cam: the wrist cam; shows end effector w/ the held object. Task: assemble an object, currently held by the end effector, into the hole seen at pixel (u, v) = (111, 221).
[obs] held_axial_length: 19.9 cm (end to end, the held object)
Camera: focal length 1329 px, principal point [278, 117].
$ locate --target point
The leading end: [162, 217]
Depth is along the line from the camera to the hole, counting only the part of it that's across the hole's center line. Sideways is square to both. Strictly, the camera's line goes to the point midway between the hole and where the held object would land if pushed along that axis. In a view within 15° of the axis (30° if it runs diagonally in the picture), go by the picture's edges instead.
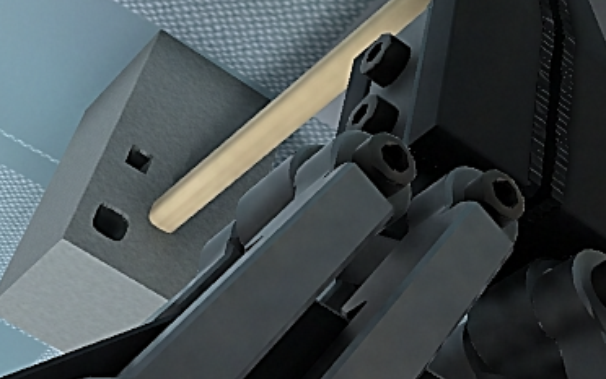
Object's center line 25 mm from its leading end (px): [237, 154]
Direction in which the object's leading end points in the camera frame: [-0.57, 0.48, 0.66]
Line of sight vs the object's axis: 42°
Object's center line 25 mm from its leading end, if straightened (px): [229, 161]
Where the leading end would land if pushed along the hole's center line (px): [158, 220]

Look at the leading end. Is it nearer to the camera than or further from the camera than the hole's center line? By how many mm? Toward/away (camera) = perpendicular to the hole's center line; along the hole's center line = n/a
8.1 mm further

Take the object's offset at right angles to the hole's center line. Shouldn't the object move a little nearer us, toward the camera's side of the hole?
Yes

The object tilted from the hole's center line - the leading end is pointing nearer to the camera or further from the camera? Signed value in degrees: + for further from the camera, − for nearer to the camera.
-6

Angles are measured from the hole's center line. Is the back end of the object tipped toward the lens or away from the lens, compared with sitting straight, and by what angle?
Away from the lens, 6°
